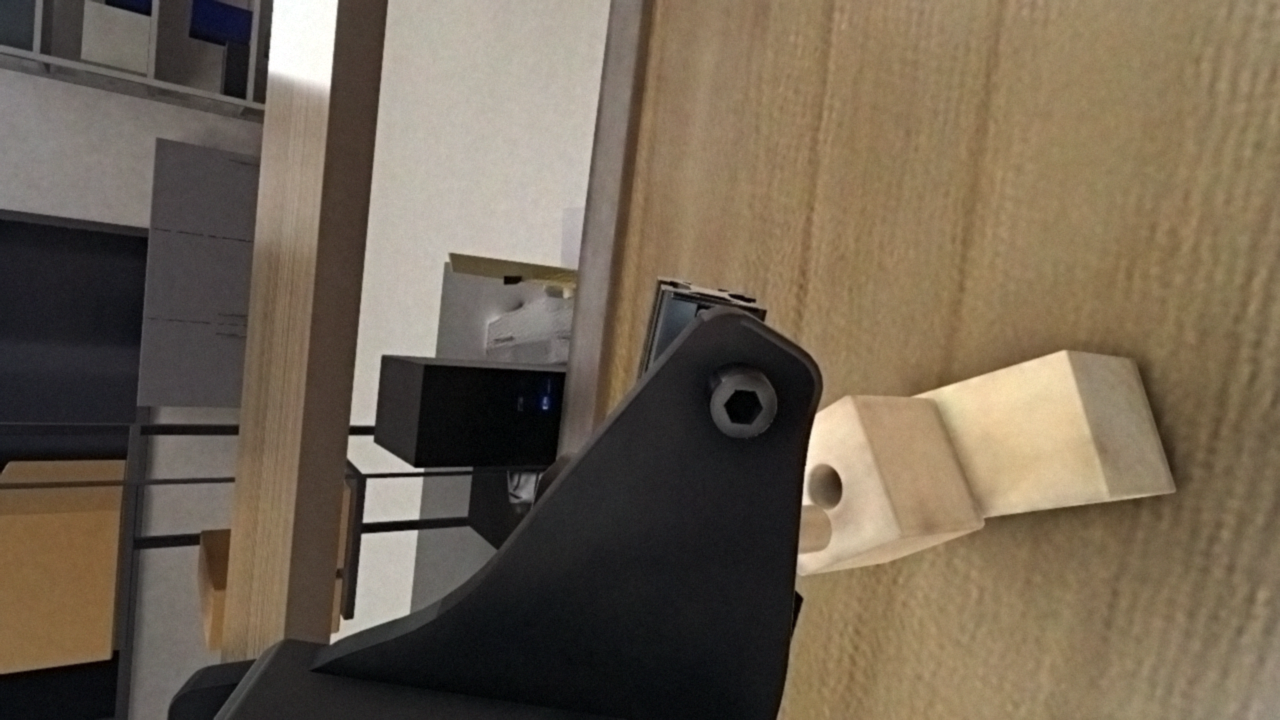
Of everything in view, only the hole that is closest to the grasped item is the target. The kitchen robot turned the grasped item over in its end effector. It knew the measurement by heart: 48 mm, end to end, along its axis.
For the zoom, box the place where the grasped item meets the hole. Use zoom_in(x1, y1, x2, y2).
zoom_in(730, 440, 930, 640)
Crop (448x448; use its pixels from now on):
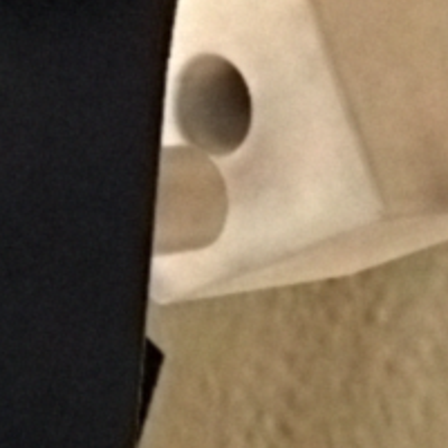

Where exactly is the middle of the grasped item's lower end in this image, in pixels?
(190, 196)

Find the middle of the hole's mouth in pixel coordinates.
(209, 105)

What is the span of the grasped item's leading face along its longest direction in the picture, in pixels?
108

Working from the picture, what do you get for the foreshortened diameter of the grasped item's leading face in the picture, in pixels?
77

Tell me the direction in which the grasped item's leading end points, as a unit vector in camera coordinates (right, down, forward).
[0.83, 0.04, 0.56]

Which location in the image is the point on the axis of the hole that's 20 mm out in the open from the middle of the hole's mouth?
(50, 114)

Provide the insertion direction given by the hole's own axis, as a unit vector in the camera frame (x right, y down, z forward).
[0.83, 0.06, 0.56]

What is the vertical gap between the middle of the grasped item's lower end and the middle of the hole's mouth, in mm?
7

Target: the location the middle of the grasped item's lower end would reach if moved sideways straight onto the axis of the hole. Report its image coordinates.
(156, 108)

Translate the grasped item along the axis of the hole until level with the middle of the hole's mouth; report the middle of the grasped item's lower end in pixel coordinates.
(244, 191)

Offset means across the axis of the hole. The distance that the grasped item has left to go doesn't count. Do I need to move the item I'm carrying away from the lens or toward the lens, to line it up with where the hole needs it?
I need to move it away from the lens.

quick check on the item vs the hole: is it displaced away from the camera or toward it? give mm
toward the camera, 3 mm

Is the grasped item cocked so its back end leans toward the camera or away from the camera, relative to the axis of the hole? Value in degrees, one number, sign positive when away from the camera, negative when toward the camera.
0.3

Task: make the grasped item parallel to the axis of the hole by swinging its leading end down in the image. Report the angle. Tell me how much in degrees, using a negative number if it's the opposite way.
1.2

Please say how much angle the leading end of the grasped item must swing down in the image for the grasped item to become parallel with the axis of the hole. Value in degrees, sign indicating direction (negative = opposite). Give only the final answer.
1.2

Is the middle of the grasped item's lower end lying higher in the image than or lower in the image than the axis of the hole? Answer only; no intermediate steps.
lower

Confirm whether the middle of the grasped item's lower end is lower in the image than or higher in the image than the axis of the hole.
lower
